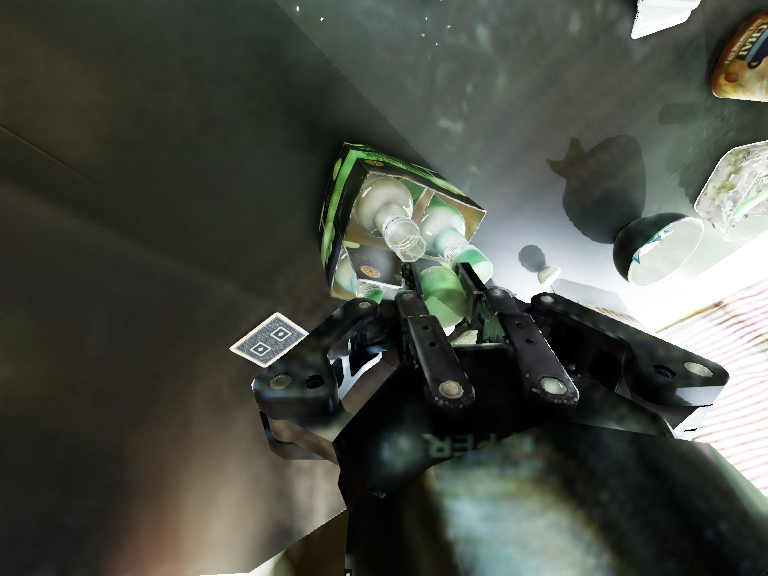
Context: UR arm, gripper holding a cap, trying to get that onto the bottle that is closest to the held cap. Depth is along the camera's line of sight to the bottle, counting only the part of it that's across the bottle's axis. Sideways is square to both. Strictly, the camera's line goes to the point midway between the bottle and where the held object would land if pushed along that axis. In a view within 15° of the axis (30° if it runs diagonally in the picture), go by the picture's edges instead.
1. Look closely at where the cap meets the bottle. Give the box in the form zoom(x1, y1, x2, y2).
zoom(360, 190, 510, 340)
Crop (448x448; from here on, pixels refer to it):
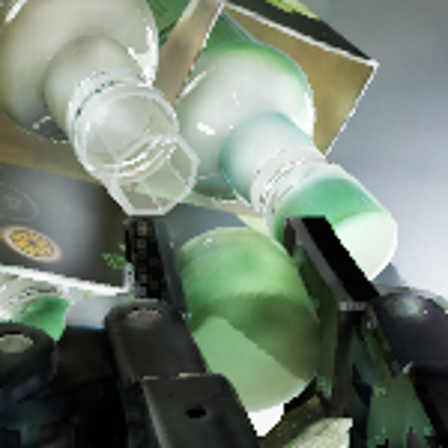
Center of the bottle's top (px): x=154, y=176
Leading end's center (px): x=227, y=286
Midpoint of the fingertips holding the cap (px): x=221, y=266
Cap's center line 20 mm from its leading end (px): x=246, y=347
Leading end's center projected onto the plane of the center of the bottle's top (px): x=158, y=185

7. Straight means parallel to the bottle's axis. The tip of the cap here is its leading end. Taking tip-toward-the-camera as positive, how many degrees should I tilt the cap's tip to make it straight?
13 degrees

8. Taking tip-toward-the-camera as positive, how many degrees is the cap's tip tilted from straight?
-13 degrees

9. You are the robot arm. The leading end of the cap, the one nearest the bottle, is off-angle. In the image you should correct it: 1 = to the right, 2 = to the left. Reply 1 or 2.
2

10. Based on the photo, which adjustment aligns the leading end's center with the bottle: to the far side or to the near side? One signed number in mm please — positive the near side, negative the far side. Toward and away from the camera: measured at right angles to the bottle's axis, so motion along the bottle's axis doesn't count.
2.6
